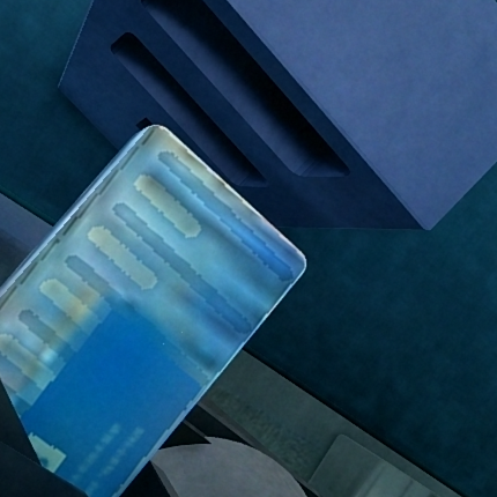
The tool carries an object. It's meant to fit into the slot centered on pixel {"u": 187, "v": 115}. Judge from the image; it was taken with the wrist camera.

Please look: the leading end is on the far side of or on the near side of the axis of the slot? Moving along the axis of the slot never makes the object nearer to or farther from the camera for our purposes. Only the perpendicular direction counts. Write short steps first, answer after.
Leading end at (223, 190), slot at (187, 115)
Gap along the axis ≈ 14.1 mm
Pushed straight in, it lands at (261, 150)
Its miss has a component of 24.2 px to the near side
Scale that way ≈ 1.63 px/mm
Offset = 24.2 / 1.63 = 14.8 mm
So: Near side
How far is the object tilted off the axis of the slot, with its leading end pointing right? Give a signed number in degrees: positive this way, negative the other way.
-3
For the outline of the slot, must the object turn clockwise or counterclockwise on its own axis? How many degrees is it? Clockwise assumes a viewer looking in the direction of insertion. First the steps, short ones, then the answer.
Across its leading end, its midline runs from (149, 123) to (296, 255)
Matched to the slot, that would run from (152, 120) to (290, 255)
So it's rolled about 6° counterclockwise
So: Clockwise, 6 degrees
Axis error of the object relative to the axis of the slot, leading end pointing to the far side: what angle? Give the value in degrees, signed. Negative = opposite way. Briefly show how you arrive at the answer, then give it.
If it were straight, the object would be seen about 70° from end-on
It's seen about 68° from end-on
Its rear end leans 70 - 68 = 2° to the near side, so its leading end points to the far side
So: 2
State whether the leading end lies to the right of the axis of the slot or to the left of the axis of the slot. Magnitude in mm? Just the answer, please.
Right, 21.2 mm
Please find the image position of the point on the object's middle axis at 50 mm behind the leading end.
(97, 337)
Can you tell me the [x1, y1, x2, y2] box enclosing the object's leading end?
[146, 122, 305, 255]
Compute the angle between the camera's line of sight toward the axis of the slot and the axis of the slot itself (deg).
67 degrees
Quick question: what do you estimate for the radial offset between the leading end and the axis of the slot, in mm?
25.9 mm
